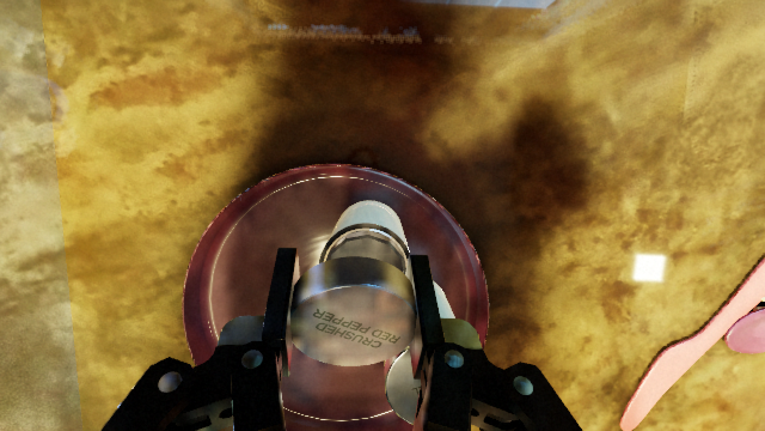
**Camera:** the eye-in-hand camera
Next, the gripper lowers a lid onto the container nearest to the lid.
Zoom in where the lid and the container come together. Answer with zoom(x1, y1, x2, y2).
zoom(210, 150, 470, 410)
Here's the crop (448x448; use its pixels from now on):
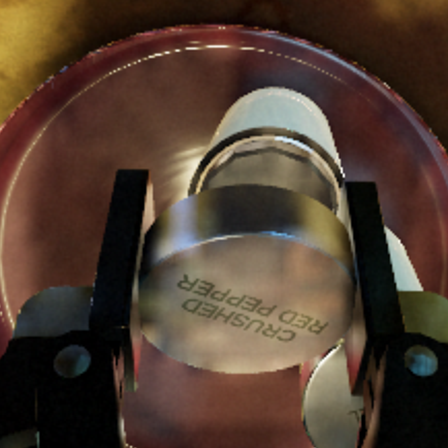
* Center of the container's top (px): (267,219)
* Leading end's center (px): (247,260)
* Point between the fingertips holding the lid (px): (248,201)
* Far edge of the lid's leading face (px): (234,324)
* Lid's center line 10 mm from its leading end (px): (247,300)
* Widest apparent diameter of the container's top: 149 px
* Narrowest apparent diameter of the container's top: 141 px
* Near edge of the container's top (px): (276,146)
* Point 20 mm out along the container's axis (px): (264,248)
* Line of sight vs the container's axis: 19°
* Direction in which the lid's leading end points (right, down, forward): [-0.06, -0.61, 0.79]
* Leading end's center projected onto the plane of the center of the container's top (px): (255,212)

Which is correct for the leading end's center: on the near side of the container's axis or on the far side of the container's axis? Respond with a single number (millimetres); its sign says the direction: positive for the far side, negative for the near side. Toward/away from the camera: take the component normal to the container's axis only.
-1

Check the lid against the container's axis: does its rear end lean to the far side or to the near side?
Far side

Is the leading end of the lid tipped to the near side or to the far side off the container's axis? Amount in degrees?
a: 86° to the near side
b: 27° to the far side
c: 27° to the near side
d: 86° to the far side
c

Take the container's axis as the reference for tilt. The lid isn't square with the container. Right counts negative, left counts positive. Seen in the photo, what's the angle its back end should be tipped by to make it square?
6°

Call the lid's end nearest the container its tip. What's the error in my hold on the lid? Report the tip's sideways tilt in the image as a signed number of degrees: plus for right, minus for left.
-6°

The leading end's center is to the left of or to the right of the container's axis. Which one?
Left
